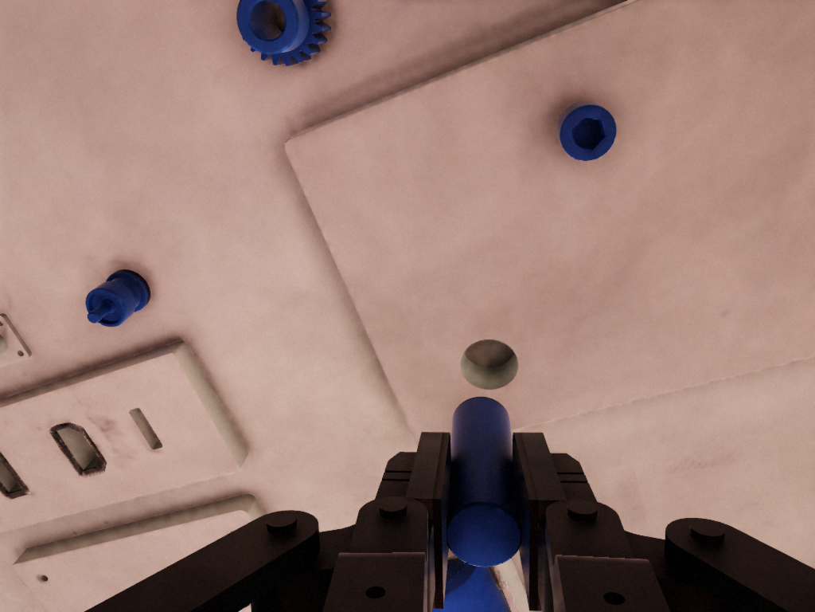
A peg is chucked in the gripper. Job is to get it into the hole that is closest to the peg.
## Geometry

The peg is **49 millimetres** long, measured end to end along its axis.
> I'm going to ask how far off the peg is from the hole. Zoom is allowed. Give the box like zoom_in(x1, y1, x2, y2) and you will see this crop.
zoom_in(280, 222, 670, 612)
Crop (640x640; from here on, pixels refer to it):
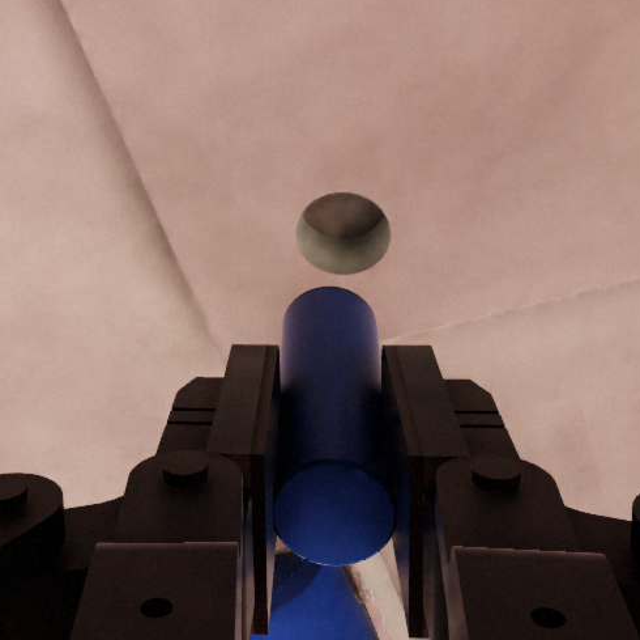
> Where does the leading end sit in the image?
[329, 327]
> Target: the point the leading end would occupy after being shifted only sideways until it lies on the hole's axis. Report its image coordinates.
[342, 288]
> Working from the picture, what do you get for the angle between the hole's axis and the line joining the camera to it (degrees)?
30°
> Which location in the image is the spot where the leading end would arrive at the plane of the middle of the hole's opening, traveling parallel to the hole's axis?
[330, 271]
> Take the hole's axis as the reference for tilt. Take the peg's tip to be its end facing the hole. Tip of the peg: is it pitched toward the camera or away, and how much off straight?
Away, 7°
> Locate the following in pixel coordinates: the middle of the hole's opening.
[342, 234]
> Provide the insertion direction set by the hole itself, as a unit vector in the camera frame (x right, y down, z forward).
[0.11, -0.41, 0.90]
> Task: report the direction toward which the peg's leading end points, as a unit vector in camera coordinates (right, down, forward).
[0.10, -0.31, 0.95]
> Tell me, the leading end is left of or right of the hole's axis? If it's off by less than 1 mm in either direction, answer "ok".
left
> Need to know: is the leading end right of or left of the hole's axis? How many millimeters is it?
left, 2.2 mm
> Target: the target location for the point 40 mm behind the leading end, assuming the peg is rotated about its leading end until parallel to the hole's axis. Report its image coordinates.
[326, 498]
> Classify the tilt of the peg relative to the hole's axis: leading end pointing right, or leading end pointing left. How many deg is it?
left, 1°
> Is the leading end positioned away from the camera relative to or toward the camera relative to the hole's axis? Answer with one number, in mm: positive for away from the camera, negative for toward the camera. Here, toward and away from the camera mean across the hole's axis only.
7.9
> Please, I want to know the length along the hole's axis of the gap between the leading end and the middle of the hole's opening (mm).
18.0 mm
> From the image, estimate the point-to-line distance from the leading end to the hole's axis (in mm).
8.2 mm
